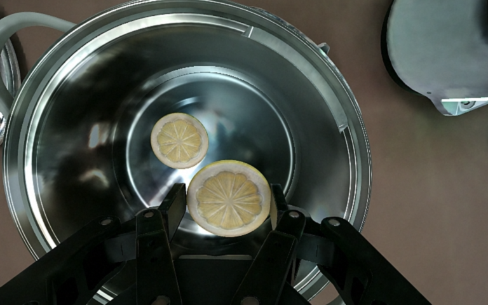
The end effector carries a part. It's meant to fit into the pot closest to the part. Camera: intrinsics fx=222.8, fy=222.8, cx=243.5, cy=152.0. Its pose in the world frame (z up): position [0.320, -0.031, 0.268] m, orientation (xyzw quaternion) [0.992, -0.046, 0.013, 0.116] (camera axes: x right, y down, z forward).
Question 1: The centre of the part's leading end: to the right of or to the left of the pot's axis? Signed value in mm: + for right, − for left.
24

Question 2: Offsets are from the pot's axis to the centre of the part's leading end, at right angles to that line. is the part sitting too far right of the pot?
yes

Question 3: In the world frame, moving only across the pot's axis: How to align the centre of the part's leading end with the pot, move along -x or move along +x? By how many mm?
-x, 23 mm

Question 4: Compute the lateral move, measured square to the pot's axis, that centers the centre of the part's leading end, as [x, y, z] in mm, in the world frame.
[-23.2, 5.6, 0.0]

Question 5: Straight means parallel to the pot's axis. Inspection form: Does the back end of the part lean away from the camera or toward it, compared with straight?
The back end leans 5° away from the camera.

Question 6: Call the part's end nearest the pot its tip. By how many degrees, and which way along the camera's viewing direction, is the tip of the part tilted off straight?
5° toward the camera

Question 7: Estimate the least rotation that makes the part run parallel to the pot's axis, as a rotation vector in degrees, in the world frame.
[-5, 2, 0]

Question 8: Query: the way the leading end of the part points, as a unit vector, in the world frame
[0.04, 0.09, -1.00]
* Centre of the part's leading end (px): [229, 198]
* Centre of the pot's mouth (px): [196, 192]
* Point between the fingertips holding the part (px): [229, 193]
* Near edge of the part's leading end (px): [239, 160]
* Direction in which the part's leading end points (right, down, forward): [-0.01, -0.31, 0.95]
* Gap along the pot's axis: 3 mm
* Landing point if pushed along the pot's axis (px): [229, 196]
